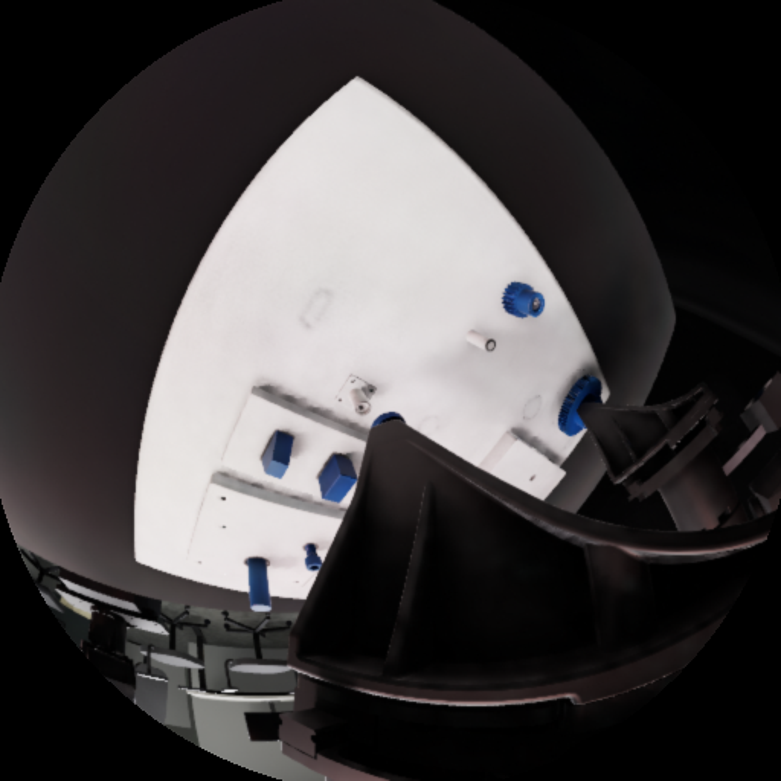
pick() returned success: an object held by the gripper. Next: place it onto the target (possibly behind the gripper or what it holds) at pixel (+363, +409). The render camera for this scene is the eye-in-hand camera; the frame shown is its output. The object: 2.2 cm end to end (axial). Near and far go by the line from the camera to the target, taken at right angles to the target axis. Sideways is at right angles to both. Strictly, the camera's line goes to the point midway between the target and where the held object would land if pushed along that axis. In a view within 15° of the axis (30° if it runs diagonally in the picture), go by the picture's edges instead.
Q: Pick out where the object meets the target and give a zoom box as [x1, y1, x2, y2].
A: [310, 310, 470, 470]
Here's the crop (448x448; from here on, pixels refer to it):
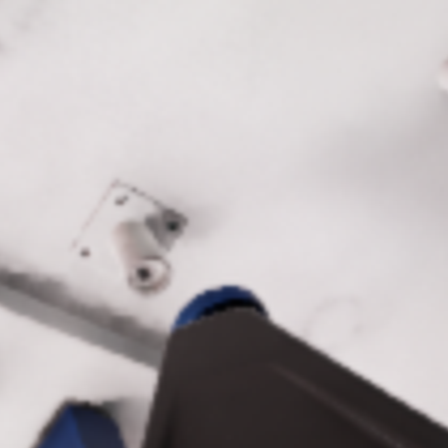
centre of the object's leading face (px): [216, 325]
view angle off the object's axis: 43°
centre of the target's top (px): [150, 278]

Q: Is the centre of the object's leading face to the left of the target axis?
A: no

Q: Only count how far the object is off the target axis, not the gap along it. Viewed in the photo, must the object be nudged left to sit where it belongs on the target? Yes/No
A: Yes
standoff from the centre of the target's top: 28.5 mm

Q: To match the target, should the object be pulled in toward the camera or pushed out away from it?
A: Pushed out
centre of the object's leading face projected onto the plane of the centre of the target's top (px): [160, 235]
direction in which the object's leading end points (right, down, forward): [-0.36, -0.49, 0.79]
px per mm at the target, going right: 5.7

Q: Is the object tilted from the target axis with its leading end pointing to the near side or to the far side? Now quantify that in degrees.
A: near side, 4°
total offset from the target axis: 8.4 mm
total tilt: 4°
